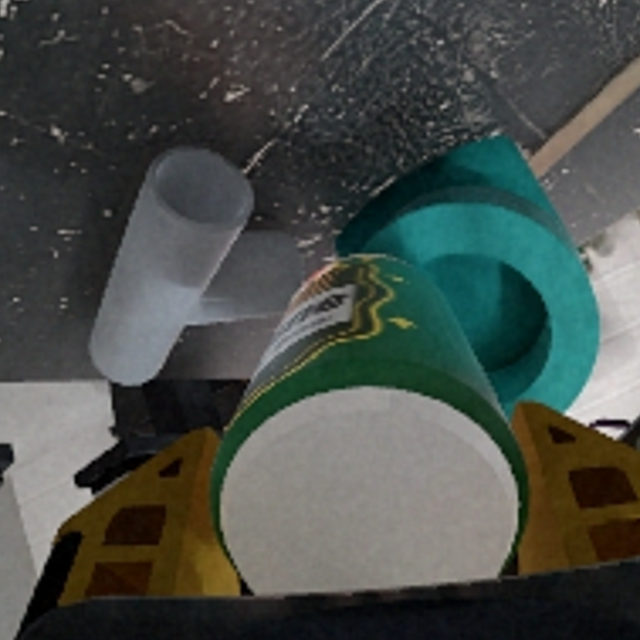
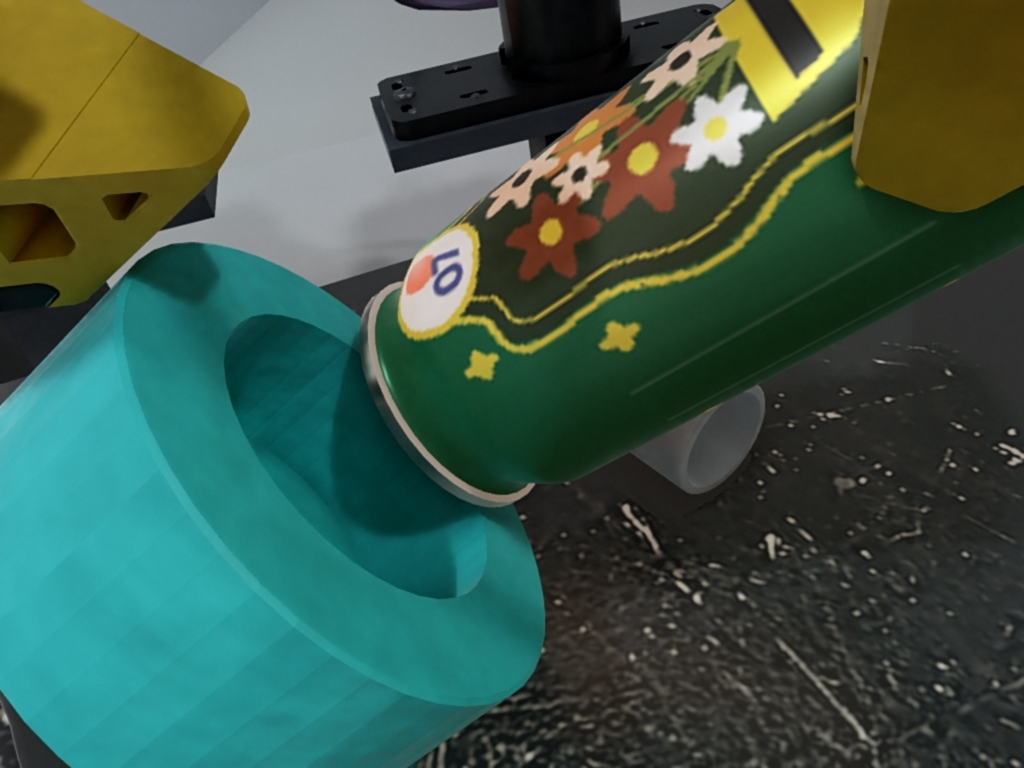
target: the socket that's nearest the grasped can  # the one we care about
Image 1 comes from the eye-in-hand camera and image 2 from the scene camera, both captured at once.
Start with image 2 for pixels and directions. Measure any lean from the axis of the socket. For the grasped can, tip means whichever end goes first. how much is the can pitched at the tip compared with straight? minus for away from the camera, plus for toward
-13°

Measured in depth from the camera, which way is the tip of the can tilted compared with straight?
Away from the camera

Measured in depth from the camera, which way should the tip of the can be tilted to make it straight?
Toward the camera

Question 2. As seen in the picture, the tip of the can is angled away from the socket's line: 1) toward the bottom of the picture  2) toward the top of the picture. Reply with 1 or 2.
2

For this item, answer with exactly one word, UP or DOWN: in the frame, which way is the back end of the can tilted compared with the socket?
DOWN

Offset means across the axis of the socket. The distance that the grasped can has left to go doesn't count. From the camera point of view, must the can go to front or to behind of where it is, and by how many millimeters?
To front, 33.1 mm

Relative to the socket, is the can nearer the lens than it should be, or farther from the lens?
Farther
